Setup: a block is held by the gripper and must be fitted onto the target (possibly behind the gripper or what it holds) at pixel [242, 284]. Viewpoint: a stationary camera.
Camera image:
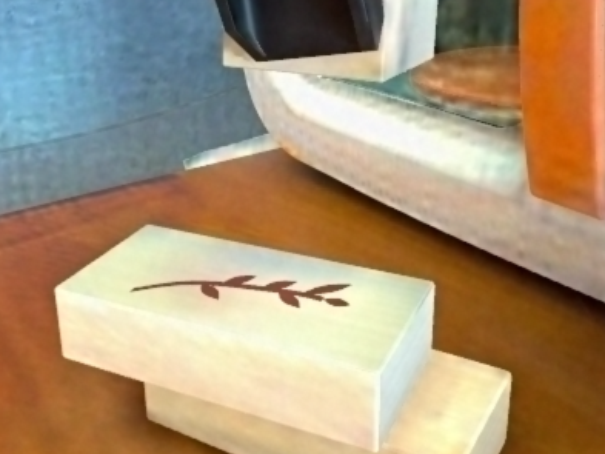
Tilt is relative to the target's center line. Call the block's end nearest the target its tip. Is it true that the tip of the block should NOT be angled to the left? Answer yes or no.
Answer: yes

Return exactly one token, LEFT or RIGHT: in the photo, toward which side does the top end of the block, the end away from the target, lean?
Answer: RIGHT

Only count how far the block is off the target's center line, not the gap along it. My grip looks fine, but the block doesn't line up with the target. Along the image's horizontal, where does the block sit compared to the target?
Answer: To the right of it.

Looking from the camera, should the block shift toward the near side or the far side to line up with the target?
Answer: Near side

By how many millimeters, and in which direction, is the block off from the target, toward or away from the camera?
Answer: 19.5 mm away from the camera

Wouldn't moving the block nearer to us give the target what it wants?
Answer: Yes

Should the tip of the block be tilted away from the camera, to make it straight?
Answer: Yes

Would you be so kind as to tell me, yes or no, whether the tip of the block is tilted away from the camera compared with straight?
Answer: No
